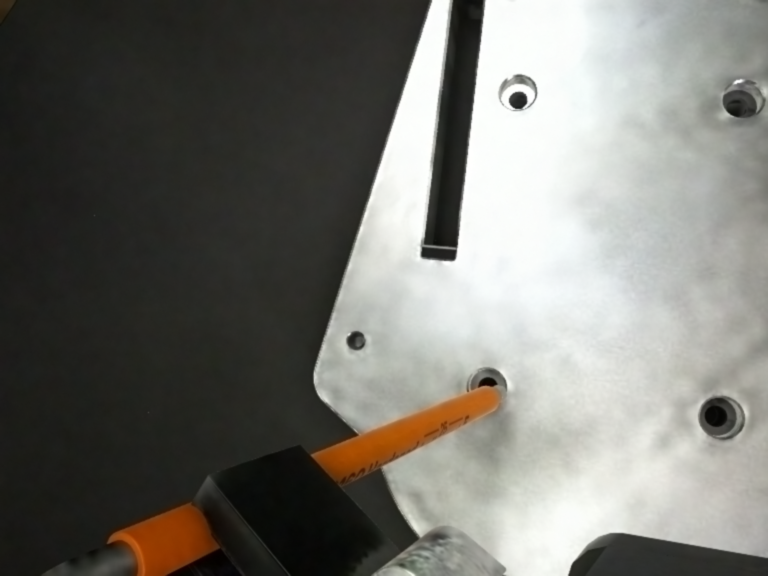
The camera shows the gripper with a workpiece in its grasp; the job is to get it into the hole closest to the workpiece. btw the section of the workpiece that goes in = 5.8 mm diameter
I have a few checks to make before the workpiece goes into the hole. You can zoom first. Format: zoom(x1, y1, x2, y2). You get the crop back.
zoom(430, 330, 550, 450)
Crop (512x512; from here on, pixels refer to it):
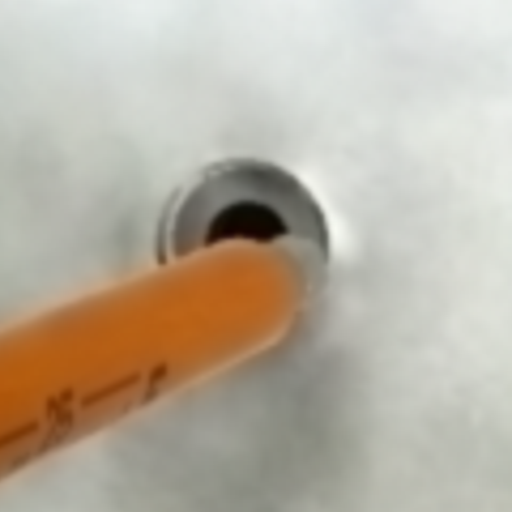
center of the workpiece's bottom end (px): (301, 268)
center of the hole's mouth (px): (242, 244)
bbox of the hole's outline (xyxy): [163, 166, 321, 324]
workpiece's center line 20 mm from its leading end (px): (196, 315)
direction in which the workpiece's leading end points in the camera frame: [0.49, -0.02, 0.87]
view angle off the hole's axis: 4°
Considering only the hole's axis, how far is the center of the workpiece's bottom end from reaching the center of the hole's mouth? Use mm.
Unclear from nearly end-on: roughly 0 to 17 mm. A look from the side would settle it.
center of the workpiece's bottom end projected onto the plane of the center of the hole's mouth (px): (309, 264)
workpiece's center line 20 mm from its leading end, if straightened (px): (286, 275)
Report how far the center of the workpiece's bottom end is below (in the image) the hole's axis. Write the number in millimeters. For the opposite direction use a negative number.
+1.5
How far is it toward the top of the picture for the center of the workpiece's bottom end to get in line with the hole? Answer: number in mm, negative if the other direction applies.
+1.5
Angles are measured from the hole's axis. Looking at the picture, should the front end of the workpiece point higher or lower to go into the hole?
lower
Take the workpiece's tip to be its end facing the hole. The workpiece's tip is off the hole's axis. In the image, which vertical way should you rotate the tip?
Down
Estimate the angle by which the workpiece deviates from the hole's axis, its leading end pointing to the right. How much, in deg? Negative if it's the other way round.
+17
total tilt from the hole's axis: 19°
